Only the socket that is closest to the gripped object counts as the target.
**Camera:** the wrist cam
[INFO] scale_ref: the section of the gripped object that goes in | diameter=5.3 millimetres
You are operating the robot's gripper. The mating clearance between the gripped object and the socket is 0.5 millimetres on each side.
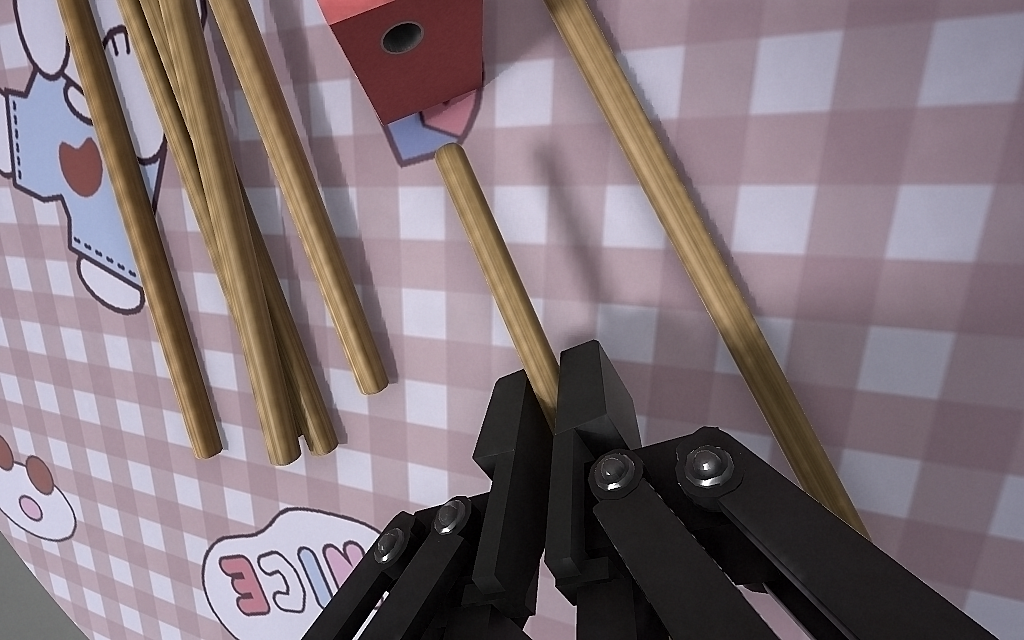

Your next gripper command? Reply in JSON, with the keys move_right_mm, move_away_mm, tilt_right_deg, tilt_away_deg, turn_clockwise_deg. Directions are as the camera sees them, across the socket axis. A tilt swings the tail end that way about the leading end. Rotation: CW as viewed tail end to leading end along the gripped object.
{"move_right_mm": 0.4, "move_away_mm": -3.3, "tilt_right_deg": 0, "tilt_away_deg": -1, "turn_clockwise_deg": 0}
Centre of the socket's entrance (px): (402, 38)
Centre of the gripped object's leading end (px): (446, 148)
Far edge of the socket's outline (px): (407, 50)
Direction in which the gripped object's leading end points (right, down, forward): [-0.40, -0.91, -0.08]
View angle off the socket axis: 58°
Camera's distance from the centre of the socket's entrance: 8.1 cm
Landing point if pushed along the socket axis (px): (405, 51)
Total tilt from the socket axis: 1°
